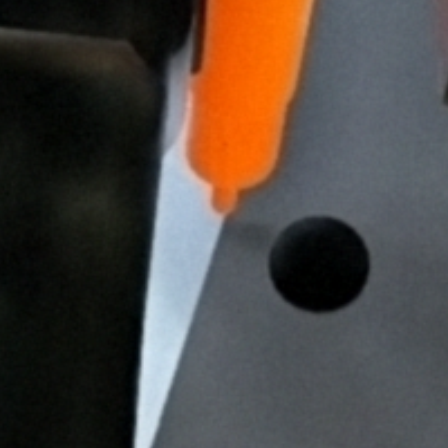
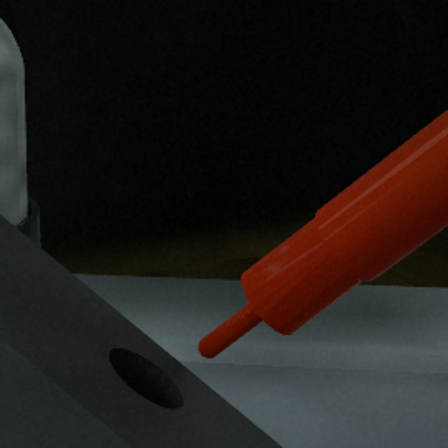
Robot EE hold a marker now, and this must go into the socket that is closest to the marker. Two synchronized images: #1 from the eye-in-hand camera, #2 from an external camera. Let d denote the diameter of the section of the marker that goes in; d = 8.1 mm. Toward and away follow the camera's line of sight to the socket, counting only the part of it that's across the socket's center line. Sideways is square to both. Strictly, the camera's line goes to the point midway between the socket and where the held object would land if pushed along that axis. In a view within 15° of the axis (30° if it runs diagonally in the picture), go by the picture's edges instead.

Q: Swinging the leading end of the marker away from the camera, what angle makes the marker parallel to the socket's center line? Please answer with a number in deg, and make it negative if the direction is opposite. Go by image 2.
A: -5
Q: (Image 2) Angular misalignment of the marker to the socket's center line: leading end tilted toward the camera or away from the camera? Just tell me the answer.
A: away
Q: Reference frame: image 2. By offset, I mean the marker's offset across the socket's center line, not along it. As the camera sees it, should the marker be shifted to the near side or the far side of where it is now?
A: the near side
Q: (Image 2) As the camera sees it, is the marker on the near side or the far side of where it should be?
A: the far side
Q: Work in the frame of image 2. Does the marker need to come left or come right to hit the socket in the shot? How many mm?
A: Left, 3 mm
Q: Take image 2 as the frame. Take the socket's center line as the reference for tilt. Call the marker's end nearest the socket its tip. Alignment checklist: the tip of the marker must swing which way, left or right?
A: right
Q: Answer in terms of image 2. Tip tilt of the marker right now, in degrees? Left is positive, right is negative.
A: +14°
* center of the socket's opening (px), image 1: (319, 263)
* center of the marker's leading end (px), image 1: (222, 208)
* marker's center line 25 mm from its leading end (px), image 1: (246, 40)
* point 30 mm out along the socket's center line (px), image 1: (323, 140)
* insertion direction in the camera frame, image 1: [0.04, 0.41, 0.91]
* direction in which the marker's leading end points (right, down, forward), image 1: [-0.08, 0.59, 0.80]
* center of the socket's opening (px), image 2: (146, 378)
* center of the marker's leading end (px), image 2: (200, 353)
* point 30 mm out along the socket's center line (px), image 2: (319, 153)
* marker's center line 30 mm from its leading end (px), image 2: (419, 188)
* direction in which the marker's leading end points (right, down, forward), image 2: [-0.67, 0.57, 0.49]
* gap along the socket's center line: 2 mm
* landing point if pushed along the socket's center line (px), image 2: (189, 368)
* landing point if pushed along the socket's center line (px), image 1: (223, 216)
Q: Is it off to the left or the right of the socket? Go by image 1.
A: left
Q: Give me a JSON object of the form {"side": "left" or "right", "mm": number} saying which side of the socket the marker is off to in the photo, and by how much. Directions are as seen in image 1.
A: {"side": "left", "mm": 9}
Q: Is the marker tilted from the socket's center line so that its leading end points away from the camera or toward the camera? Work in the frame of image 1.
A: toward
